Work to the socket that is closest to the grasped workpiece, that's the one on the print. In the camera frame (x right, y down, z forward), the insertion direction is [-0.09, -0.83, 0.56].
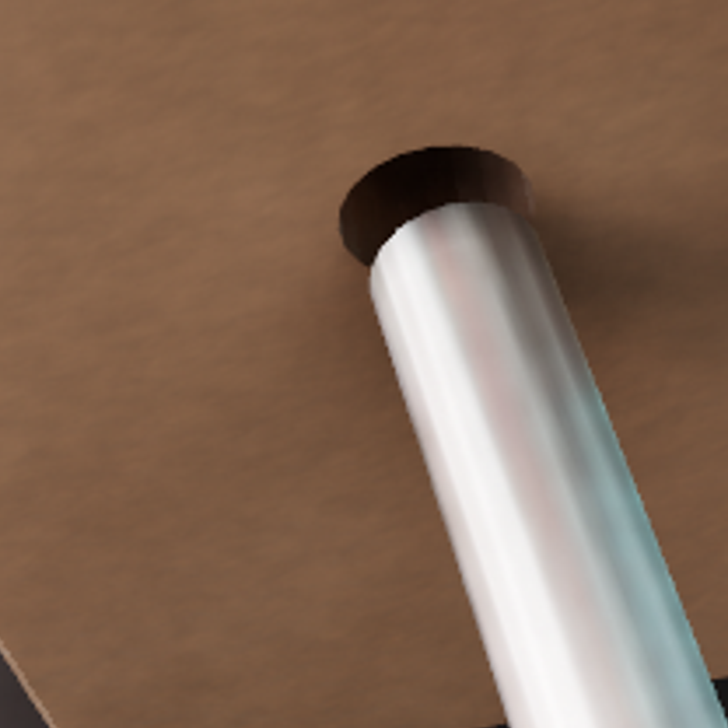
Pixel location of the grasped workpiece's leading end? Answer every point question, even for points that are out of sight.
(455, 270)

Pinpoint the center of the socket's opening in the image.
(436, 214)

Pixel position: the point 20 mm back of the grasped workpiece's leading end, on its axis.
(532, 487)

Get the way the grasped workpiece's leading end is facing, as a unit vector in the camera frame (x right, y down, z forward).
[-0.18, -0.73, 0.66]

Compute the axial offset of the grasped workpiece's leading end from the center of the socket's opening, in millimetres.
1

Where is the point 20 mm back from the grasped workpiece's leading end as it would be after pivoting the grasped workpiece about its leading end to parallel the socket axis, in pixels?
(497, 519)

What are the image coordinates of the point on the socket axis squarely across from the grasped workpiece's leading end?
(439, 231)

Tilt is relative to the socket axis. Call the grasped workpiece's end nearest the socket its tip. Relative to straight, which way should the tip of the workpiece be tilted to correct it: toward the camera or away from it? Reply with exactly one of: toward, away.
toward

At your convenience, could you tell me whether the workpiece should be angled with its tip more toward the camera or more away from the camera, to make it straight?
Toward

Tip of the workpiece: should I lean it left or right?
Right.

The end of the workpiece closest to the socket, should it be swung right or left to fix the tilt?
It should be swung right.

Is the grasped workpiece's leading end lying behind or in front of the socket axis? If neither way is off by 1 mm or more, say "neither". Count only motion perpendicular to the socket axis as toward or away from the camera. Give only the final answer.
behind

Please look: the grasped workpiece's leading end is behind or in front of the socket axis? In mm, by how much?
4 mm behind
